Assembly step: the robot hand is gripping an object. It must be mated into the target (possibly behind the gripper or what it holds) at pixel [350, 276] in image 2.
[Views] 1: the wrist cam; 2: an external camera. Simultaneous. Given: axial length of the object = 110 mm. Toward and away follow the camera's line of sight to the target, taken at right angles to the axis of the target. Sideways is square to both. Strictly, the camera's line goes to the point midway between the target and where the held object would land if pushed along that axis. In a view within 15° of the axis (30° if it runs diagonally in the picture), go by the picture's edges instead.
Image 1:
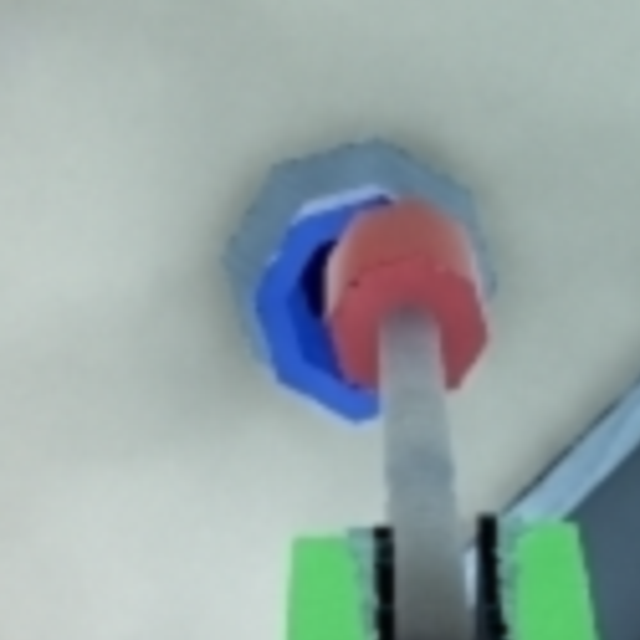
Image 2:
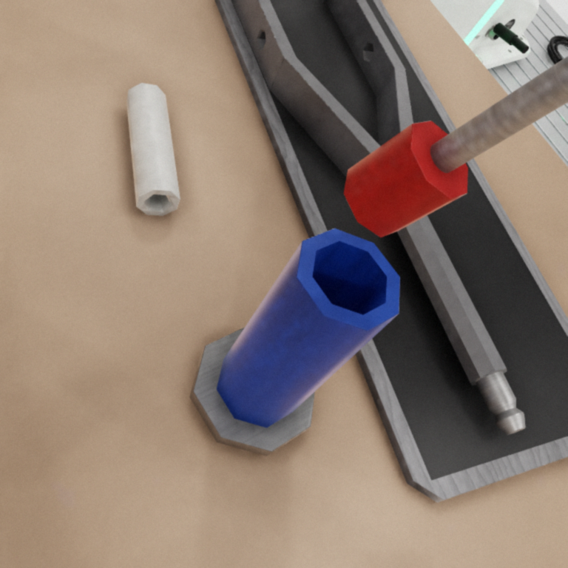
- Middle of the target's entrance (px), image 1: (369, 309)
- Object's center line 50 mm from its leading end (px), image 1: (416, 439)
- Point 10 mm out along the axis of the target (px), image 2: (368, 256)
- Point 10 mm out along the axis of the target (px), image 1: (371, 315)
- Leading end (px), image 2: (372, 201)
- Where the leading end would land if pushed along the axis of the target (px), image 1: (397, 258)

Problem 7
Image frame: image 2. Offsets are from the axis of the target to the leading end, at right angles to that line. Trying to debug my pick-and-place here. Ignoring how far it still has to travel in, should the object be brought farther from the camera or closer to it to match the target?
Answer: Closer

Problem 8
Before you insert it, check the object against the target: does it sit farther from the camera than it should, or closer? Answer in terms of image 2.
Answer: Farther
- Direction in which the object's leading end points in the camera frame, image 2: [-0.59, 0.33, 0.74]
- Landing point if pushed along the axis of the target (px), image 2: (333, 253)
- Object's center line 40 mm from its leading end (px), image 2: (520, 109)
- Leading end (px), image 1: (403, 268)
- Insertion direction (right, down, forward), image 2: [-0.36, 0.51, 0.78]

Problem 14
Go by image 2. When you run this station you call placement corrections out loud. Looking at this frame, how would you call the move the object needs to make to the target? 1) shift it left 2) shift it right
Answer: 2

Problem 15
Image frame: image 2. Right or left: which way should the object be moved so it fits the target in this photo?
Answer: right

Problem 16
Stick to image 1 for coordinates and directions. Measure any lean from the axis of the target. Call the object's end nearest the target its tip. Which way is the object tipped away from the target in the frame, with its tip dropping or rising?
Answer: rising

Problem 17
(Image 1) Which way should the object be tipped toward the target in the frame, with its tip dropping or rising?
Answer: dropping

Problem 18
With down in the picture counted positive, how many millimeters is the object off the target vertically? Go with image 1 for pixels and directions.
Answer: -7 mm
